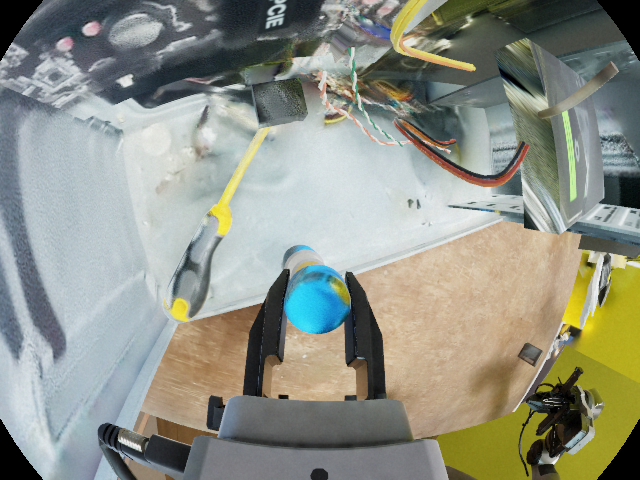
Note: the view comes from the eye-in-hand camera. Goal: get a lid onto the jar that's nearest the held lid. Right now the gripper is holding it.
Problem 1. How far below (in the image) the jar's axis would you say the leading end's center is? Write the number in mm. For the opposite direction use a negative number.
-3
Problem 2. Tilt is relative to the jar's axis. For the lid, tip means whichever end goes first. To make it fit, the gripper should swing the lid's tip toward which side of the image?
Left
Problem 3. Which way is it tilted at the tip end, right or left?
right
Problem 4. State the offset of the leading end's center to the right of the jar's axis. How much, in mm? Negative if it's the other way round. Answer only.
-4
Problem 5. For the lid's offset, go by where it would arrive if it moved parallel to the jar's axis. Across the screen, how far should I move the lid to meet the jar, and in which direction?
4 mm to the right
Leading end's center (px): (317, 292)
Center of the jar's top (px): (309, 277)
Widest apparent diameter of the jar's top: 38 px
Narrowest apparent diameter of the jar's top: 35 px
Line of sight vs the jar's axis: 22°
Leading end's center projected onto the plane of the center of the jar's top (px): (303, 273)
